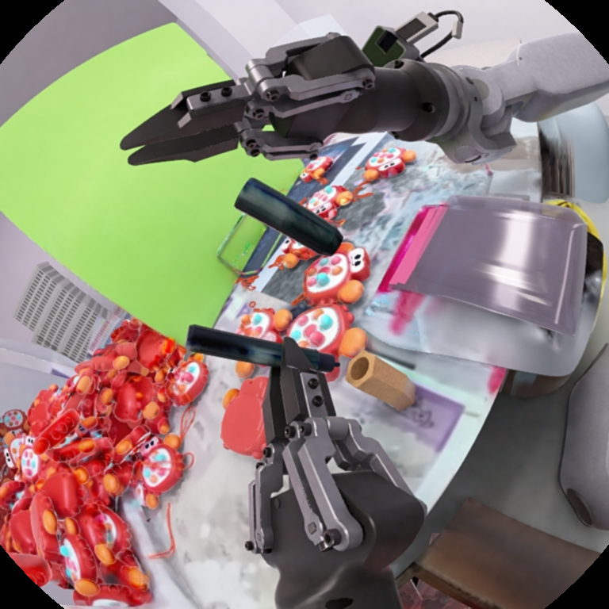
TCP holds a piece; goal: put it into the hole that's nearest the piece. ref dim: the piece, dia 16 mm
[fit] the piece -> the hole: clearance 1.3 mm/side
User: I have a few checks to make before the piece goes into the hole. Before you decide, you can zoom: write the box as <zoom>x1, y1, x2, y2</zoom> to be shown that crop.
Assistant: <zoom>240, 280, 380, 420</zoom>
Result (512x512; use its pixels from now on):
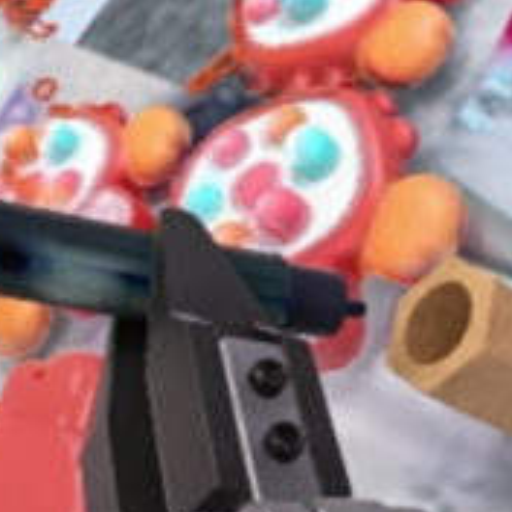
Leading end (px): (365, 310)
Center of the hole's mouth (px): (437, 322)
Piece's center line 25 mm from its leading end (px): (250, 292)
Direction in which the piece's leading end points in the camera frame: [0.87, 0.24, 0.44]
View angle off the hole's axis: 50 deg
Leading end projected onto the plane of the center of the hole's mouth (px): (434, 346)
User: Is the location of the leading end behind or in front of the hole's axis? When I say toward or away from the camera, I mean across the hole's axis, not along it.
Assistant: In front
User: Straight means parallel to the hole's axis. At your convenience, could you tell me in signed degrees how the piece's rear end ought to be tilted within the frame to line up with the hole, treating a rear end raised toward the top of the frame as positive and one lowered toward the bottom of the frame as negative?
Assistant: +16°
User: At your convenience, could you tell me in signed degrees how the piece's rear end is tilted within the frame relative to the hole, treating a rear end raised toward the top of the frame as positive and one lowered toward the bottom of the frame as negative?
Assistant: -16°
